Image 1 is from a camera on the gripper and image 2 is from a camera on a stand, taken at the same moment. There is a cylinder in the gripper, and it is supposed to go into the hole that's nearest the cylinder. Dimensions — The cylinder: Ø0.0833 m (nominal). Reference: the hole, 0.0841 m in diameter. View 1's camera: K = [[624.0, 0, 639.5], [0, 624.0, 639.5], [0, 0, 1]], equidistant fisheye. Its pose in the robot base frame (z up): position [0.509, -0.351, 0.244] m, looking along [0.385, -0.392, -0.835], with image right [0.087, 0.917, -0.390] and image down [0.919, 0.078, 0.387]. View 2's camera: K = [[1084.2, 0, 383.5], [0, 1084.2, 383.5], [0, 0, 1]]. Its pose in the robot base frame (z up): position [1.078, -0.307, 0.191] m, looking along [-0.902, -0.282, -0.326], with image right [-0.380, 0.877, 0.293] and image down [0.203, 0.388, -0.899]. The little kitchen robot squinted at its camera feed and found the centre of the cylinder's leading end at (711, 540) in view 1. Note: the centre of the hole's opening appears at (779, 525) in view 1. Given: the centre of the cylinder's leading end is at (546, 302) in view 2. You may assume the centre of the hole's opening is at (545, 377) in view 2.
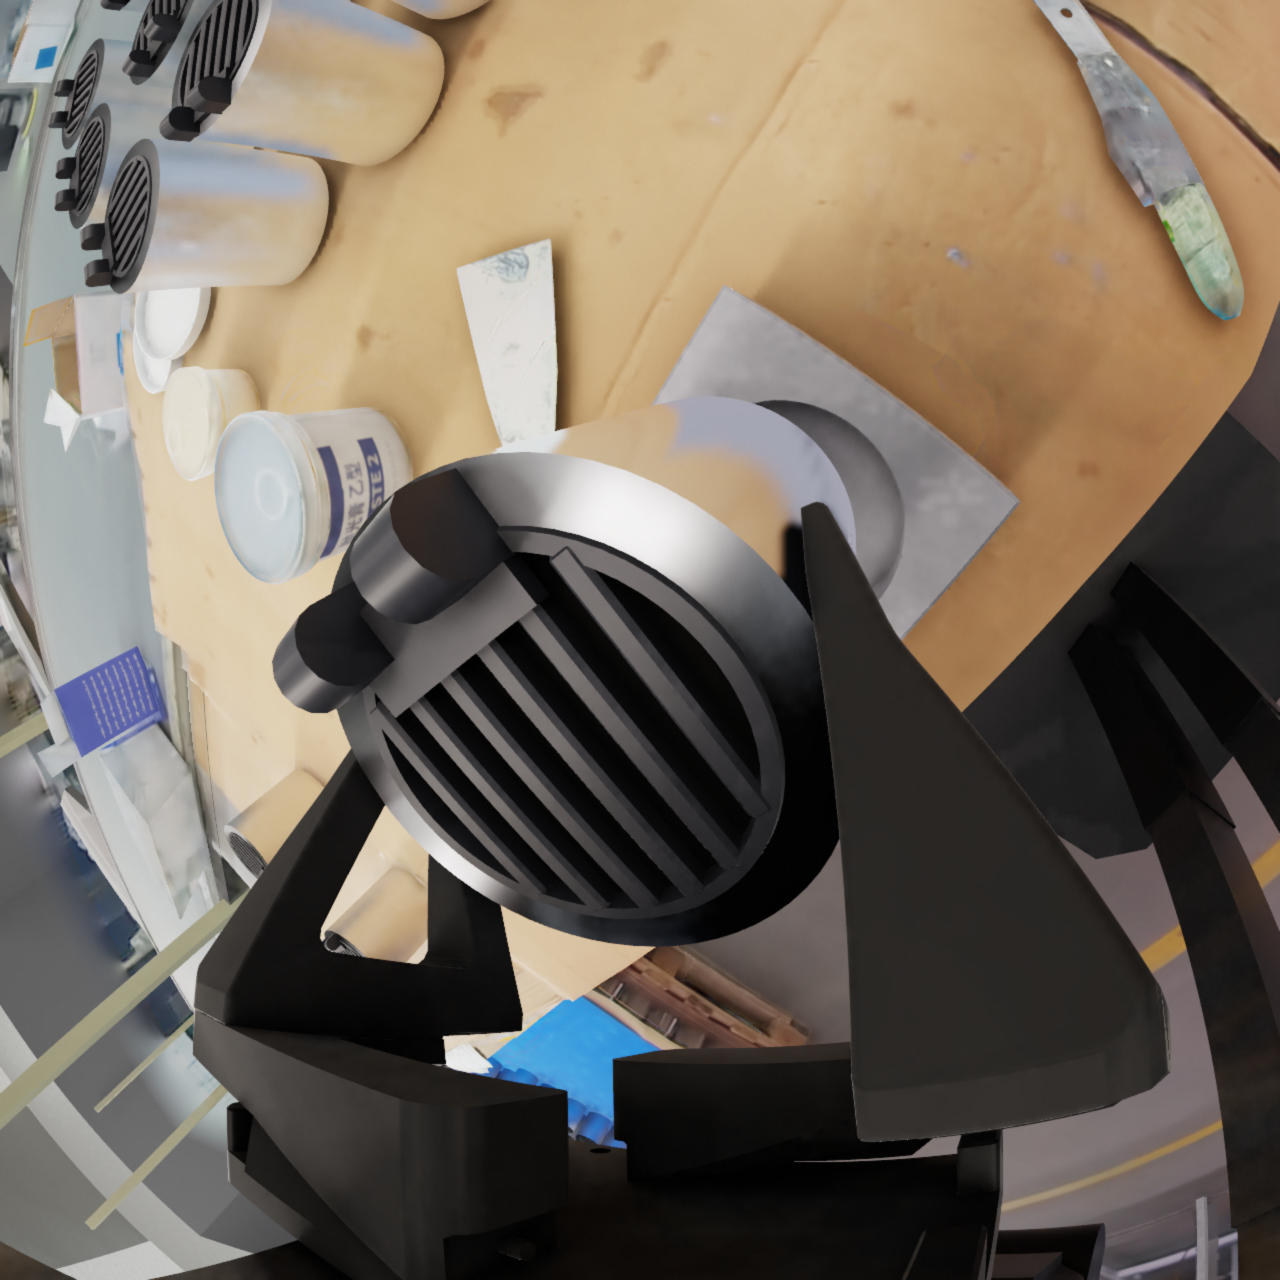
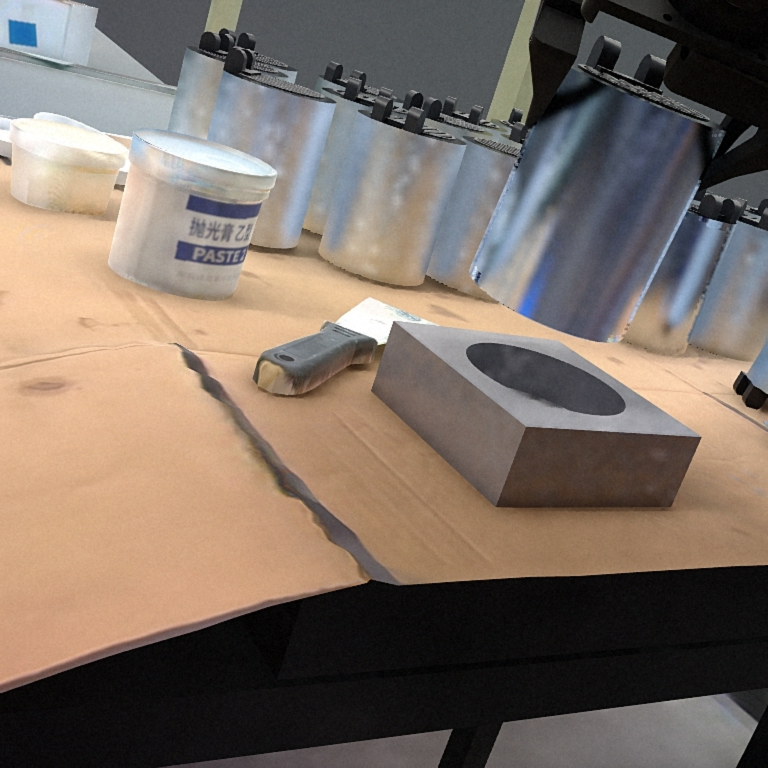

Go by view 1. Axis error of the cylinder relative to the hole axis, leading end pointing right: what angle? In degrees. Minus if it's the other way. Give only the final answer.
-5

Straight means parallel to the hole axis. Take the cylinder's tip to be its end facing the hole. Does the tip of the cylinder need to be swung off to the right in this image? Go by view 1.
Yes.

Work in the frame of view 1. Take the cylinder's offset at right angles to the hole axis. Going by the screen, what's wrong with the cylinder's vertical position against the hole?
It's high

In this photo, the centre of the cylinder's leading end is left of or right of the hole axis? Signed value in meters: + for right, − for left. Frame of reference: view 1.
-0.0138

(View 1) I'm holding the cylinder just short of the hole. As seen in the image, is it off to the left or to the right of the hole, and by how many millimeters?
To the left, 13.8 mm

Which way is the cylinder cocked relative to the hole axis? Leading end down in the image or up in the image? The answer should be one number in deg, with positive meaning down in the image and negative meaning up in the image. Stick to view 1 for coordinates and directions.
-1

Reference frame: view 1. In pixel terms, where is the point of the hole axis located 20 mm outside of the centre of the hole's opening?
(767, 539)

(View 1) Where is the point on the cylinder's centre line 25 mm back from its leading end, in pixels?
(690, 567)

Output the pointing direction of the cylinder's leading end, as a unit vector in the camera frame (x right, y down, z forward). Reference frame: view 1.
[0.31, -0.42, 0.85]

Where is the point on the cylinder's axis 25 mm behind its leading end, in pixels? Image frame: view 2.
(567, 256)

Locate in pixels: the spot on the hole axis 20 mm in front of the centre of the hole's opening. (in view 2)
(559, 341)

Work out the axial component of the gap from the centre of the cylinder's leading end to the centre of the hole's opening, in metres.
0.0351 m

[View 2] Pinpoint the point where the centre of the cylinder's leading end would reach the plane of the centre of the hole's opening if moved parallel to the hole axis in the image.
(522, 365)

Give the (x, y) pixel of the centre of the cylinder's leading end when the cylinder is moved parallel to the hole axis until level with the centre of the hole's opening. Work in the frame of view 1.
(740, 515)

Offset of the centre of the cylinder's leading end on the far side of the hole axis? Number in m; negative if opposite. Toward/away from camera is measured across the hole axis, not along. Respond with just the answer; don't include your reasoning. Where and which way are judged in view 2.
0.0054

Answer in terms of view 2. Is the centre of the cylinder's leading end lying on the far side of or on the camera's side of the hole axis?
Far side
